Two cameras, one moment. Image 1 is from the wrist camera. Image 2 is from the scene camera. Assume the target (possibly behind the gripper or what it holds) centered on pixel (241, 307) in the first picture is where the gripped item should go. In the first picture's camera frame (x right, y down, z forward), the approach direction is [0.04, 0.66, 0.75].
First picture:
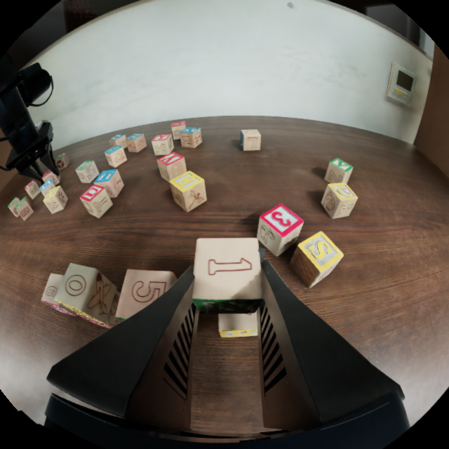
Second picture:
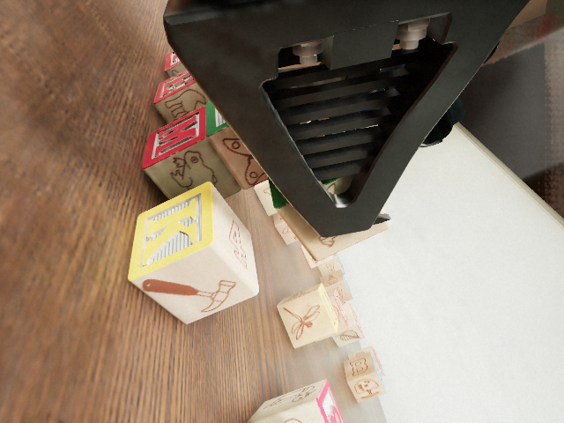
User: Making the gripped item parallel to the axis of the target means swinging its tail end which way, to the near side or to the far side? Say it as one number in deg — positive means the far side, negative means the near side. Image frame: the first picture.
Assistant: 4
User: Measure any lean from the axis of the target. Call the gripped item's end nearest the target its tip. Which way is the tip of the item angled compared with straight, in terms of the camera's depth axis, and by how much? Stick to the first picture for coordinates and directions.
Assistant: Away from the camera, 4°
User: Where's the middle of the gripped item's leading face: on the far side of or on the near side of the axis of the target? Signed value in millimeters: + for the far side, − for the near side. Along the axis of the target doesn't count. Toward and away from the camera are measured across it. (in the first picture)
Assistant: 6
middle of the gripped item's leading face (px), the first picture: (227, 288)
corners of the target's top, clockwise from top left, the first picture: (218, 287), (262, 285), (267, 328), (218, 331)
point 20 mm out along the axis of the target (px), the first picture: (243, 297)
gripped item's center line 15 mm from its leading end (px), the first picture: (227, 278)
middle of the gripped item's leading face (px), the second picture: (288, 210)
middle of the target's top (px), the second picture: (235, 236)
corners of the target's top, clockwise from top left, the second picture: (210, 179), (250, 232), (260, 294), (214, 242)
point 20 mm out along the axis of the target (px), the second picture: (289, 212)
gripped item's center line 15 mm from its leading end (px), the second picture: (326, 191)
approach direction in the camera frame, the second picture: [-0.90, 0.40, 0.16]
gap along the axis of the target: 19 mm
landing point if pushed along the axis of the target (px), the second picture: (242, 230)
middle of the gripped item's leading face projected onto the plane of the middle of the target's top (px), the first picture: (228, 299)
